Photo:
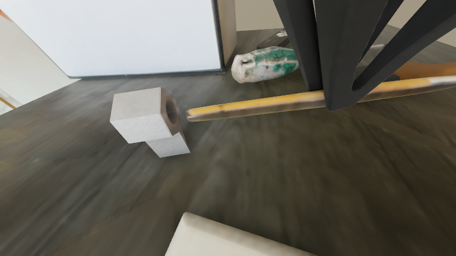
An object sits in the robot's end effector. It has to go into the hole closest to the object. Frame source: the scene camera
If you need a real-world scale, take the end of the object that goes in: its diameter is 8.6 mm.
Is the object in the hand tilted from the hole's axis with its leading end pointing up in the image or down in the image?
up
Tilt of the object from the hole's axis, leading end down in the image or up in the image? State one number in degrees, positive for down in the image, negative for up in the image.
-2
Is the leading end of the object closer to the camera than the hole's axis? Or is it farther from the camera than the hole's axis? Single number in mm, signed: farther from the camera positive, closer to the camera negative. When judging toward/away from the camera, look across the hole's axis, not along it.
5.6
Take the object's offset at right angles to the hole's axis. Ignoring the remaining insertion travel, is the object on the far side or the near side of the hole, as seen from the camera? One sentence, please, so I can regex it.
It is on the far side.
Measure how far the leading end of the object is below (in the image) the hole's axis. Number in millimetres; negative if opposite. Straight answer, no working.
3.7
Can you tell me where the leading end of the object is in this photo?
x=187, y=116
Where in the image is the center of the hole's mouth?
x=172, y=111
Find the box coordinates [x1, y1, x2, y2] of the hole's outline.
[165, 98, 177, 124]
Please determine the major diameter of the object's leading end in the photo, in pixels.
12 px
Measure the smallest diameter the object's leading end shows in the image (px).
3 px
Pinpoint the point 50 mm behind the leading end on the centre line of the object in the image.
x=268, y=105
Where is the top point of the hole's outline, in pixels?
x=169, y=98
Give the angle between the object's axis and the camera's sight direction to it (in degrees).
76°
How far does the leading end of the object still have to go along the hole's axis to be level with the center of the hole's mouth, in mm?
6.5 mm
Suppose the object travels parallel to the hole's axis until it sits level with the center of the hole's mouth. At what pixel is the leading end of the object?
x=176, y=117
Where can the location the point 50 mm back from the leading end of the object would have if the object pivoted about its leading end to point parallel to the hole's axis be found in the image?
x=268, y=103
